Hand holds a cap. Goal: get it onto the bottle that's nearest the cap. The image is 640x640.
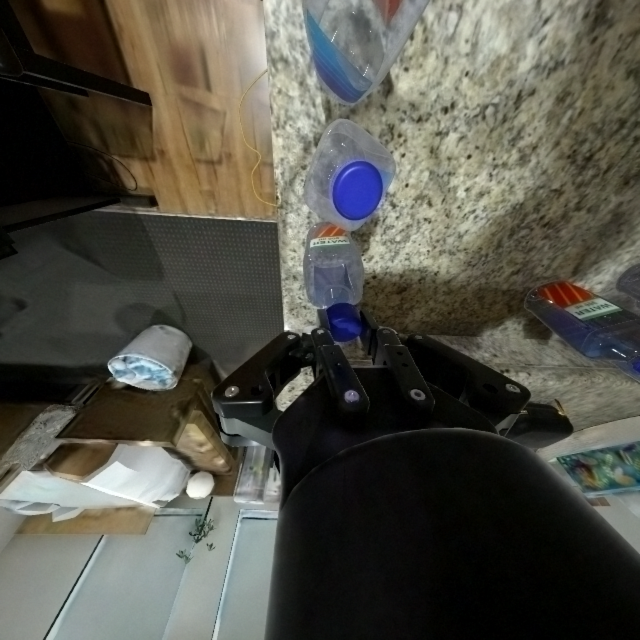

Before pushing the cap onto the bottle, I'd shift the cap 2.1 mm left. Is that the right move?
No. Swing the cap's rear end 4° towards the camera, pivoting on its leading end. Then make that move, and guide it straight on.
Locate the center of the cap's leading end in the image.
(341,316)
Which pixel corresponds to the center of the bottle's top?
(337,308)
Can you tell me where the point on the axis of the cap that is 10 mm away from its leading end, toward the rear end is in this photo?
(342,324)
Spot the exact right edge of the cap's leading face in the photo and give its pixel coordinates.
(359,313)
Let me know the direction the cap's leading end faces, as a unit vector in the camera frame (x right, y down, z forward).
[-0.04, -0.69, 0.72]
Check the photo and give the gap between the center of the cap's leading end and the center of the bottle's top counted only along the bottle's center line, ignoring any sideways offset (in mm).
11.8
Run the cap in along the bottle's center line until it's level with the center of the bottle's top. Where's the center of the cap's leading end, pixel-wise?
(340,308)
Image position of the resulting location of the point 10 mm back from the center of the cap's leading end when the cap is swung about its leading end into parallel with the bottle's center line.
(342,323)
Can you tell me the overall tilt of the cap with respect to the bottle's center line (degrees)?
4
